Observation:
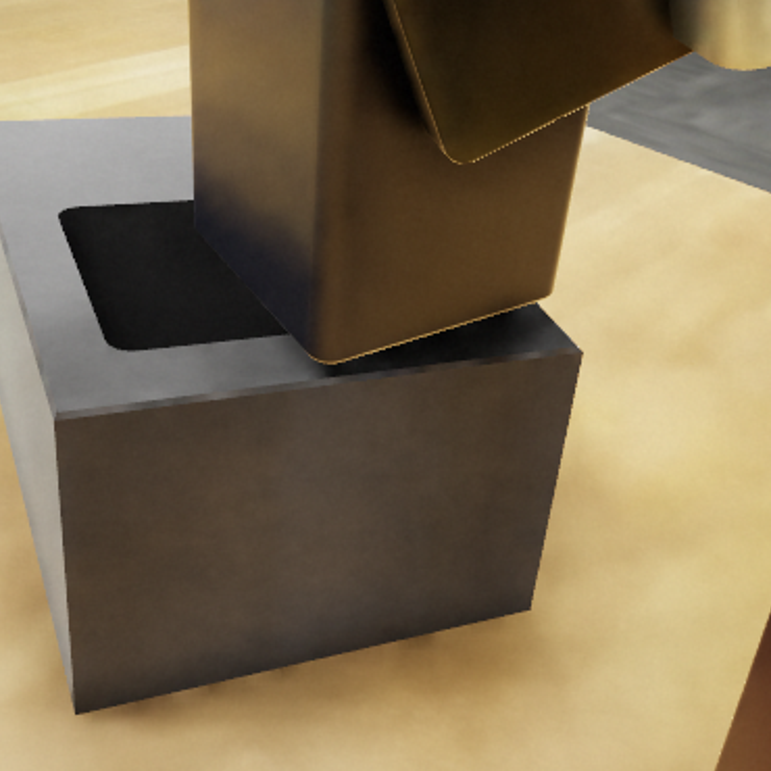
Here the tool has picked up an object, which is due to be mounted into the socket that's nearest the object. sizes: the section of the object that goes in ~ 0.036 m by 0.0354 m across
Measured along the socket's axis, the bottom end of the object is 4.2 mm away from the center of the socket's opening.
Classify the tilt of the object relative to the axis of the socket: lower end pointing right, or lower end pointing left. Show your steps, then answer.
Lower end at [373, 260]
20 mm back along its center line: [382, 118]
If it were straight, that would be at [386, 112]
The difference has a component of 4.9 px left
At about 8.34 px/mm, that's 4.9 / 8.34 = 0.6 mm
Its top leans asin(0.6 / 20) = 2° that way, so its lower end points right
So: right

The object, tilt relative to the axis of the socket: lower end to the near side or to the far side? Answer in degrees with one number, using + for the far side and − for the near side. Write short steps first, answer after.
If it were straight, the object would be seen about 63° from end-on
It's seen about 58° from end-on
Its top leans 63 - 58 = 5° to the near side, so its lower end points to the far side
So: 5

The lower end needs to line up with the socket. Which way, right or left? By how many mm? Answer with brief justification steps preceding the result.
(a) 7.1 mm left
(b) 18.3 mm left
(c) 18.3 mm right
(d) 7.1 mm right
Lower end at [373, 260], socket at [231, 261]
Gap along the axis ≈ 4.2 mm
Pushed straight in, it lands at [370, 288]
Its miss has a component of 140.2 px right
Scale that way ≈ 7.67 px/mm
Offset = 140.2 / 7.67 = 18.3 mm
So: b

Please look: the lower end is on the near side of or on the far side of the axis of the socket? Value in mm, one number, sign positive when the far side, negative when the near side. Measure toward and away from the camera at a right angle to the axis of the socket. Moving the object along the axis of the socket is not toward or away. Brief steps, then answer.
Lower end at [373, 260], socket at [231, 261]
Gap along the axis ≈ 4.2 mm
Pushed straight in, it lands at [370, 288]
Its miss has a component of 16.7 px to the near side
Scale that way ≈ 3.53 px/mm
Offset = 16.7 / 3.53 = 4.7 mm
So: -4.7

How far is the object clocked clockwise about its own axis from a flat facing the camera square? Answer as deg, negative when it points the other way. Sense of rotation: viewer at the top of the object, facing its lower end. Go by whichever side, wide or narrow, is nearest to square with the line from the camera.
-33

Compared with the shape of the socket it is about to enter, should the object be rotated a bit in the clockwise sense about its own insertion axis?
Yes
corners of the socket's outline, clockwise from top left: [54, 207], [323, 192], [422, 319], [110, 354]
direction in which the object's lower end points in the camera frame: [-0.12, 0.78, 0.62]
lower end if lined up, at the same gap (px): [232, 233]
